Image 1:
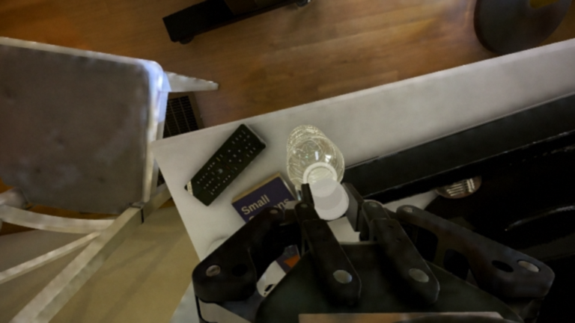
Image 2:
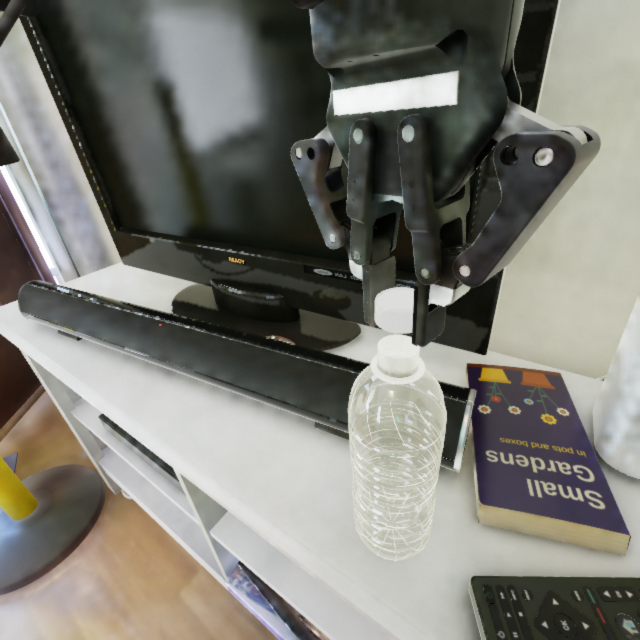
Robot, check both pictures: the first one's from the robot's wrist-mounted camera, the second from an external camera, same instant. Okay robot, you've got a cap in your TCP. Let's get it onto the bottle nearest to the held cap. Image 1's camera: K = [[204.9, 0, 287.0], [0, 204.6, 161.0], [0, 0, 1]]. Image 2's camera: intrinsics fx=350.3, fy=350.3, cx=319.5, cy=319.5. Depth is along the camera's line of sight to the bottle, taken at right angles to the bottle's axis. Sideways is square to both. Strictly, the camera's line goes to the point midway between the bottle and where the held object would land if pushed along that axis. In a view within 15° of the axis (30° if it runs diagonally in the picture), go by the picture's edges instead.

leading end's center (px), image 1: (326, 195)
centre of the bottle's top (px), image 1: (322, 184)
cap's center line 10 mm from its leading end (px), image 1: (328, 201)
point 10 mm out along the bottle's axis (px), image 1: (324, 189)
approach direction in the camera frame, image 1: [0.00, -0.29, 0.96]
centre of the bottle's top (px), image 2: (398, 345)
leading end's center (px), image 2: (400, 319)
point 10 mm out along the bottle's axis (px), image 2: (398, 331)
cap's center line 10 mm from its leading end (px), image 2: (401, 303)
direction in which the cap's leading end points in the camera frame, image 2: [0.09, 0.85, 0.52]
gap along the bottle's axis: 16.7 mm
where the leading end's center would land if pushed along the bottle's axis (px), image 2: (399, 343)
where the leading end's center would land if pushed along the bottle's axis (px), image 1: (323, 187)

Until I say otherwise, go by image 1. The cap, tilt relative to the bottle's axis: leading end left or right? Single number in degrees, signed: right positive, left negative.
0

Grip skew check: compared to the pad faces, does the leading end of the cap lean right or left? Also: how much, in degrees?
0°

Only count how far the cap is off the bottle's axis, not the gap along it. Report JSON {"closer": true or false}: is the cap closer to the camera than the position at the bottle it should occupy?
{"closer": false}

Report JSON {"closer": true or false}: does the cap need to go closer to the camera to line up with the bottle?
{"closer": true}
